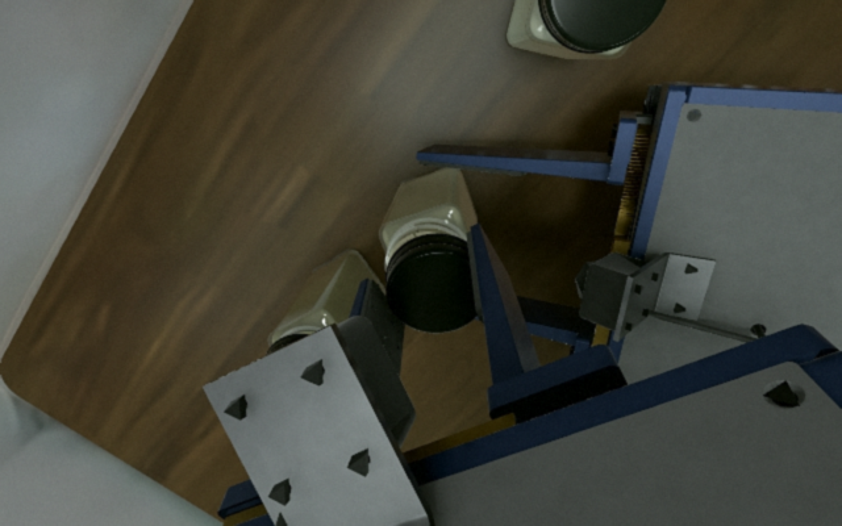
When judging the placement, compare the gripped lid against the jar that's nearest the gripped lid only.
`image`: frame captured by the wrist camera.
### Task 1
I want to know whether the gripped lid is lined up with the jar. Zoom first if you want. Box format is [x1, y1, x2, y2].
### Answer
[340, 160, 530, 350]
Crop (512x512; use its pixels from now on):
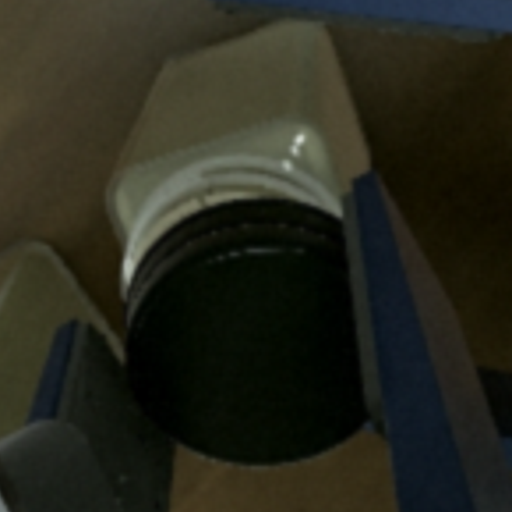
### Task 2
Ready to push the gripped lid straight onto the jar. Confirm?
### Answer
Not yet. Tilt the gripped lid's tail end 5.3° to the left and 7.5° nearer to the camera, pivoting on its leading end. Shift the gripped lid 3.8 mm to the left. Then push it straight on.
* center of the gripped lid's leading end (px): (259, 315)
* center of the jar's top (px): (237, 298)
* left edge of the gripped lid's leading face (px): (124, 304)
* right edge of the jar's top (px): (351, 313)
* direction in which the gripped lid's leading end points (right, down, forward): [0.00, -0.52, 0.85]
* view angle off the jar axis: 24.9°
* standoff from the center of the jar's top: 5.2 mm
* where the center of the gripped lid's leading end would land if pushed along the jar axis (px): (261, 301)
